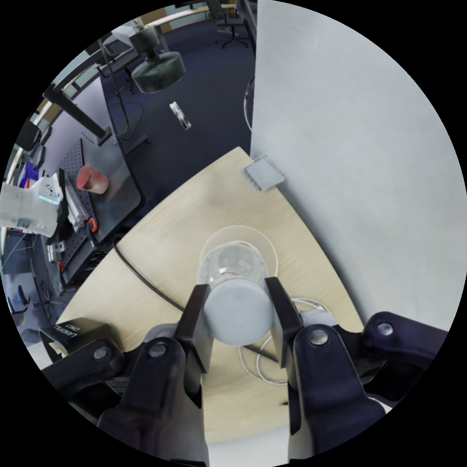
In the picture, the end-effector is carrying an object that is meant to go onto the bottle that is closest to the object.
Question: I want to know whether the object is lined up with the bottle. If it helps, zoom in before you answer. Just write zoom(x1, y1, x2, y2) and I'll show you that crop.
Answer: zoom(180, 250, 290, 360)
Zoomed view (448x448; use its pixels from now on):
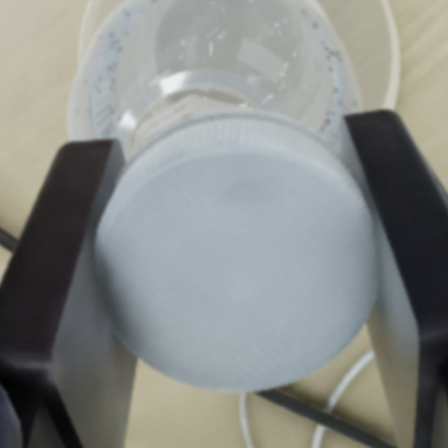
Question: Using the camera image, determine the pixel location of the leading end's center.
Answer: (237,233)
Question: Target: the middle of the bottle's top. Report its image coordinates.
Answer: (199,178)
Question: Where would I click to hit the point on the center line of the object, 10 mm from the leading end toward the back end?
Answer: (236,270)
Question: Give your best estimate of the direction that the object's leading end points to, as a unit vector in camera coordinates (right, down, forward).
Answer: [0.04, 0.08, 1.00]
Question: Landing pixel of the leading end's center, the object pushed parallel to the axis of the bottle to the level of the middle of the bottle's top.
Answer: (240,165)
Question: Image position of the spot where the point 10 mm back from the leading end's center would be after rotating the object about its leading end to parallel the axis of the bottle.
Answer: (235,271)
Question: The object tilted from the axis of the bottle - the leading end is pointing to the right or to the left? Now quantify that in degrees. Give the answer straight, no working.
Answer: 0 degrees
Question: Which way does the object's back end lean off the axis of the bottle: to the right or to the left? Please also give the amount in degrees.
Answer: 0 degrees
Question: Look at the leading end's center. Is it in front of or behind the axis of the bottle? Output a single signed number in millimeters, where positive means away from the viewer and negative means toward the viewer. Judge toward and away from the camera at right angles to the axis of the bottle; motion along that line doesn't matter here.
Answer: -3
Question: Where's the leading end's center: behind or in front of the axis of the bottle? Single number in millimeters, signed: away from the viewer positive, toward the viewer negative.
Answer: -3
